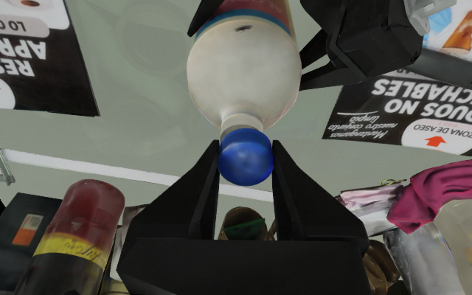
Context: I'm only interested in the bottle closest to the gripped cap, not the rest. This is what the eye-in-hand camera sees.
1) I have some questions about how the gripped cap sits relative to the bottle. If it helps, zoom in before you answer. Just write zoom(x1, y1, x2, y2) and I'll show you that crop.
zoom(200, 100, 300, 200)
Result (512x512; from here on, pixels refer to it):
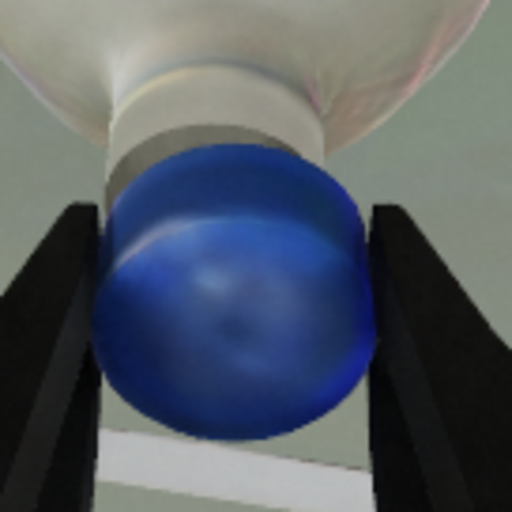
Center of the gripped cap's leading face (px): (234, 253)
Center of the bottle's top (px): (214, 206)
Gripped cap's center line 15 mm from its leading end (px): (233, 350)
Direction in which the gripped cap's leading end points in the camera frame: [0.03, -0.62, 0.78]
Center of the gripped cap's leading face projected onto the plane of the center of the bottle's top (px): (234, 205)
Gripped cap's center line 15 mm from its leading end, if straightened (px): (232, 364)
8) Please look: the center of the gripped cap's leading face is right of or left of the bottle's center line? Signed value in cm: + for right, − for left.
0.22
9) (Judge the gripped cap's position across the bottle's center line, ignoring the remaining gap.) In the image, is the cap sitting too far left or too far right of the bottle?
Right
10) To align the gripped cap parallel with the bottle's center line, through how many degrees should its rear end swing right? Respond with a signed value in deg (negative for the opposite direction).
0
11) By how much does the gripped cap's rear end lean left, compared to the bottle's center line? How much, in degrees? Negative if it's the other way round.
0
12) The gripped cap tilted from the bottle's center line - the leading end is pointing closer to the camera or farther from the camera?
Farther
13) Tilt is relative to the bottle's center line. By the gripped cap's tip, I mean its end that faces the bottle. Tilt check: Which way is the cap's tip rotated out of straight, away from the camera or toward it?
The tip is rotated 8° away from the camera.
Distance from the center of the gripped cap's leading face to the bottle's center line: 0.22 cm
